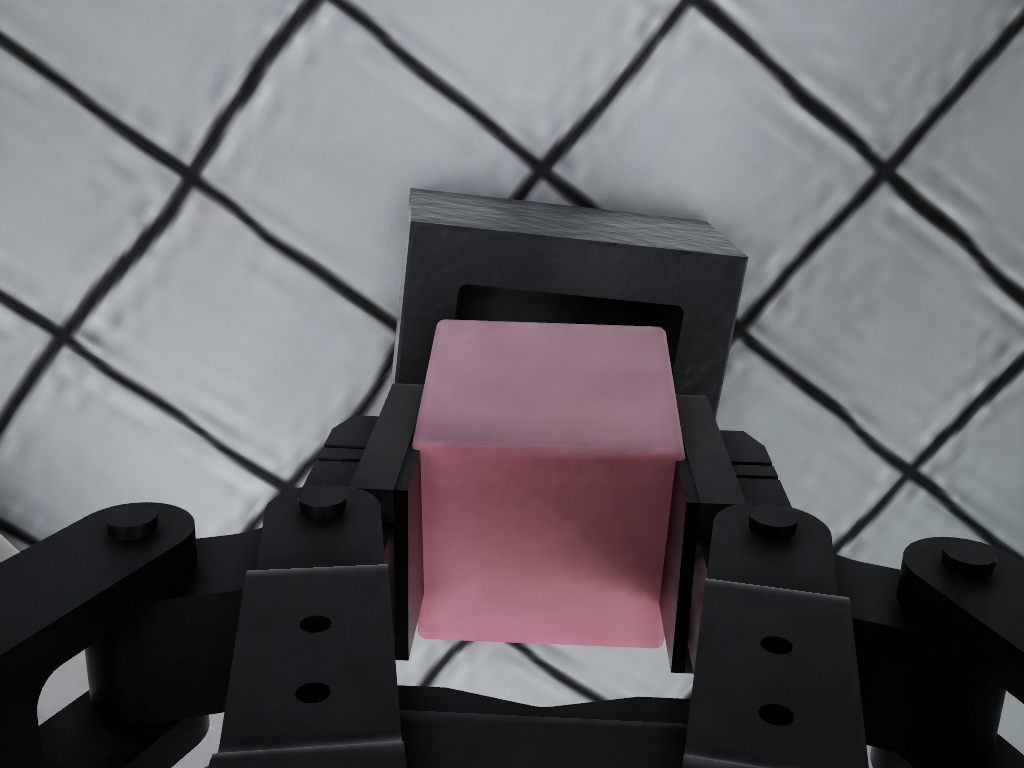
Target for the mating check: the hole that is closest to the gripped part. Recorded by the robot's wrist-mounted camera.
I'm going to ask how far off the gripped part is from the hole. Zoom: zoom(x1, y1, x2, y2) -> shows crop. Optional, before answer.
zoom(260, 120, 840, 700)
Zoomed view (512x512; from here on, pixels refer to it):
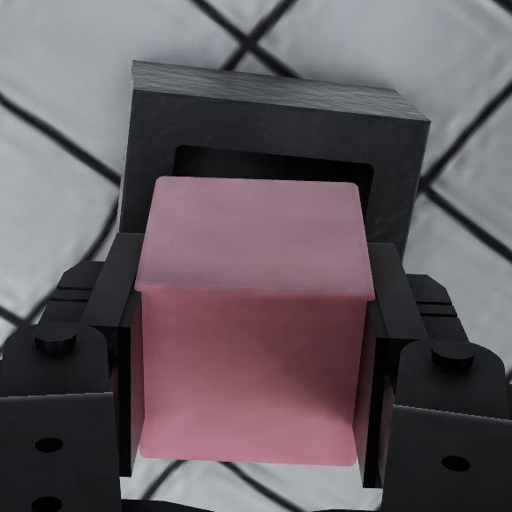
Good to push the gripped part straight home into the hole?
No. Swing the gripped part's tail end 10° right and 8° towards the camera, pivoting on its leading end. Roll it 7° clockwise, as seen from its tail end. Move the gripped part 2.2 mm right and 3.0 mm away from the camera. Then slide it straight in.
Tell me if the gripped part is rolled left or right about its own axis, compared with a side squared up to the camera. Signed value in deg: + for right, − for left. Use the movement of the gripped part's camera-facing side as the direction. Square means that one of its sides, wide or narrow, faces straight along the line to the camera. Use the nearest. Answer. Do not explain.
1
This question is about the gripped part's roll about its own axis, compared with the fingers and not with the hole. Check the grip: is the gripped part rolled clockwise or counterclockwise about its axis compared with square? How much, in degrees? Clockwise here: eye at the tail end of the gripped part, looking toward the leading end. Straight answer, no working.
0°
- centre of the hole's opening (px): (262, 246)
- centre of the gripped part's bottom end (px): (253, 259)
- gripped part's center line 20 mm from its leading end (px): (252, 329)
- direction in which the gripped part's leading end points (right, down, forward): [0.04, -0.51, 0.86]
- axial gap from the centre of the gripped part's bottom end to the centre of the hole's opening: 11.6 mm
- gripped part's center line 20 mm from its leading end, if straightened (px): (268, 308)
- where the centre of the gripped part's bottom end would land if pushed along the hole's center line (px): (246, 236)
